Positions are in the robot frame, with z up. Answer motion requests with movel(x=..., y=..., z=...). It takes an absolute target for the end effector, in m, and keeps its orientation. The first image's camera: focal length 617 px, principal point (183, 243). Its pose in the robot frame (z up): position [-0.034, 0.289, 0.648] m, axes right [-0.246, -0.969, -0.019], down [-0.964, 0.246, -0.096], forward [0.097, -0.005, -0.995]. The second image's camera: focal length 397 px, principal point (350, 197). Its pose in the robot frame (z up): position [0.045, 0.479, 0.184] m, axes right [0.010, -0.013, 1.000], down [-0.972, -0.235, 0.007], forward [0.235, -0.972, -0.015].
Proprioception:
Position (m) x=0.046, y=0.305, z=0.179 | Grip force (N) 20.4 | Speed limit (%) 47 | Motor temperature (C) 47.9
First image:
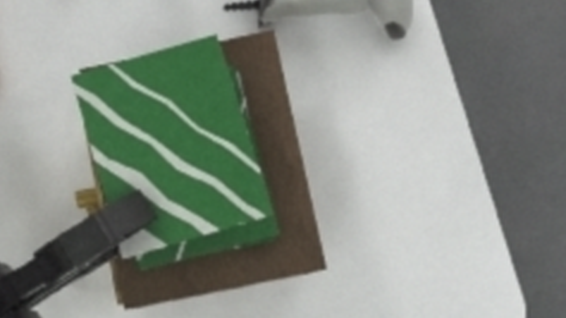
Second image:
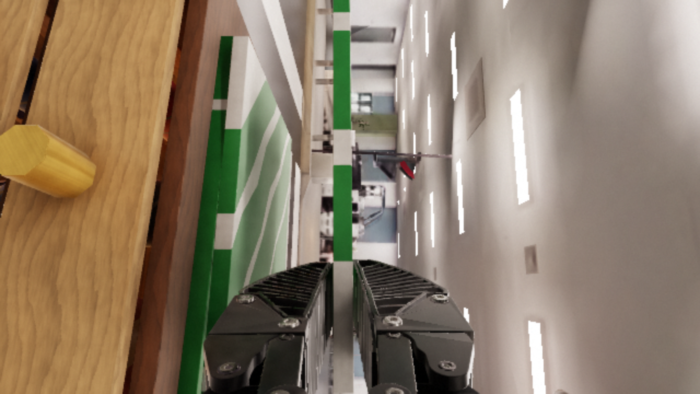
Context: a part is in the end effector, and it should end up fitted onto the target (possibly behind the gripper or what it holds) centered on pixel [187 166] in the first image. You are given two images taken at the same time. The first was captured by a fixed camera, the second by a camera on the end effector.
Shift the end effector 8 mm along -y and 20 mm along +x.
movel(x=0.066, y=0.297, z=0.179)
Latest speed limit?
47%
